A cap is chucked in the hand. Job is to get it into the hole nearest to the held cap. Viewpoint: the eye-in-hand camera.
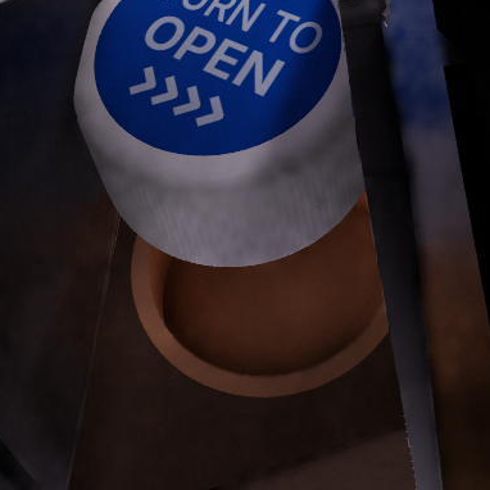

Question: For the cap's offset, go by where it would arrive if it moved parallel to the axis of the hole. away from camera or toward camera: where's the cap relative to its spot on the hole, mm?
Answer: toward camera, 5.0 mm

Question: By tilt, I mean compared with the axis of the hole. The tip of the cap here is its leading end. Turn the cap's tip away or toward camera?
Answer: toward
